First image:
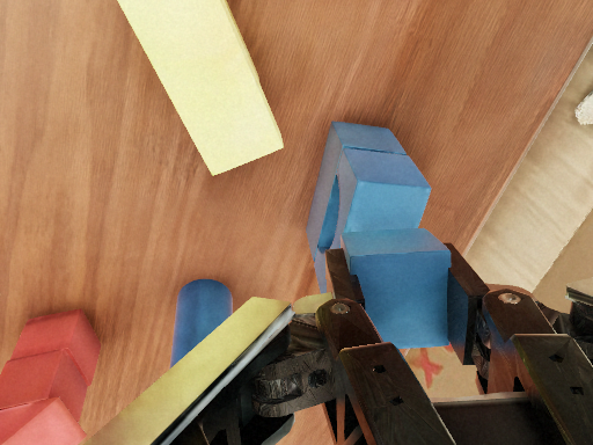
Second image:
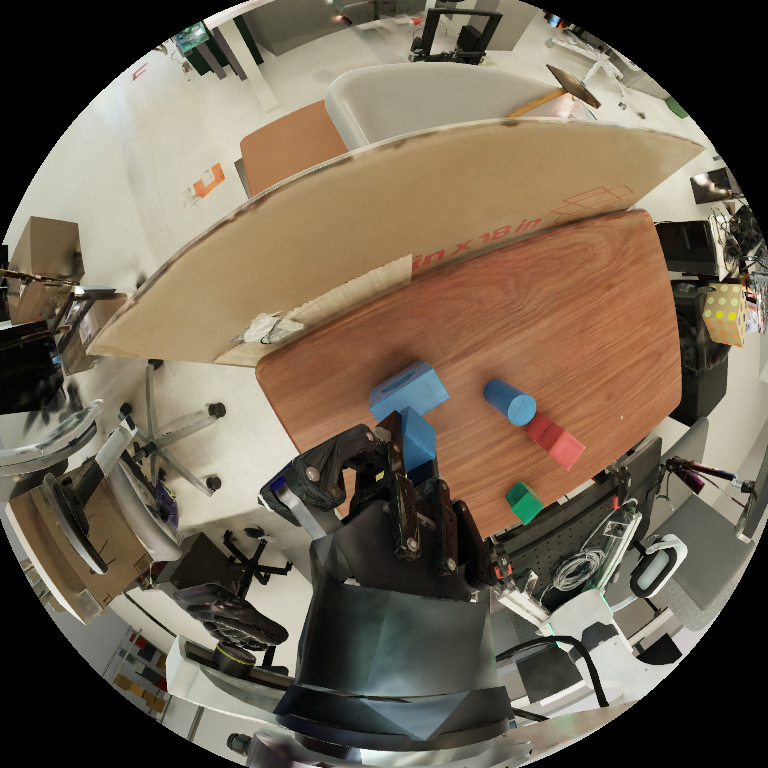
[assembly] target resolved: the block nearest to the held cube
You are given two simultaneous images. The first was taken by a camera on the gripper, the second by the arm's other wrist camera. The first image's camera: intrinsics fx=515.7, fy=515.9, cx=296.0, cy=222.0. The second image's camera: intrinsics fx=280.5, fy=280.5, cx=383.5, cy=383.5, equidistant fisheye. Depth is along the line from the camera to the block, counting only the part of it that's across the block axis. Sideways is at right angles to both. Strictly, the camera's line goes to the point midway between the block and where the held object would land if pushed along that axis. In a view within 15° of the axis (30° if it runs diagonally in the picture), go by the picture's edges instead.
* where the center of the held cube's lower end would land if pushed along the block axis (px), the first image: (365, 230)
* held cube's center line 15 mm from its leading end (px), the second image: (406, 442)
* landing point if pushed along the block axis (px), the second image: (404, 415)
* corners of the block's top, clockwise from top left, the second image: (368, 408), (433, 367), (451, 397), (388, 436)
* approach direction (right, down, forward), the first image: [-0.12, -0.53, 0.84]
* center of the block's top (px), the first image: (374, 251)
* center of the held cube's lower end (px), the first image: (383, 271)
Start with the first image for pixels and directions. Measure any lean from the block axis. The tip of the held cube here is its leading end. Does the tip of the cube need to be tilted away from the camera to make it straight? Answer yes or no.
no
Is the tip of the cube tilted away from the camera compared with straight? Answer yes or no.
yes
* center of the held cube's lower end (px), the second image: (408, 427)
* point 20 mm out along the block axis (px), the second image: (413, 411)
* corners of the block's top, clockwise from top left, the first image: (357, 180), (433, 188), (389, 311), (323, 307)
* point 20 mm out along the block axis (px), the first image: (388, 283)
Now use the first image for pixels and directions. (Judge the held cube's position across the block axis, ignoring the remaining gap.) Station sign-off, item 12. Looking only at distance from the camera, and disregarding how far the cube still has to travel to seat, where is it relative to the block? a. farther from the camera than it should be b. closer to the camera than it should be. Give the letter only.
b
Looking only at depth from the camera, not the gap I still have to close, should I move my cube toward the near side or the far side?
Toward the far side.
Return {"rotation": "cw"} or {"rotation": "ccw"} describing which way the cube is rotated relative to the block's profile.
{"rotation": "ccw"}
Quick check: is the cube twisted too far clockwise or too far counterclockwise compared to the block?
counterclockwise
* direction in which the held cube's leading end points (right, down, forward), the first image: [-0.02, -0.22, 0.98]
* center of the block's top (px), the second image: (410, 403)
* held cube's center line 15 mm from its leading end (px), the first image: (392, 286)
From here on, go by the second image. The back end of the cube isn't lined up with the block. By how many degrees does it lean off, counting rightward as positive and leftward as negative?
-16°
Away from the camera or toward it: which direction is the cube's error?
Away from the camera.
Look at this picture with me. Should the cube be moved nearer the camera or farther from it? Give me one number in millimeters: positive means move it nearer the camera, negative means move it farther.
+8 mm
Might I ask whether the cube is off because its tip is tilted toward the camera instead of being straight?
Yes
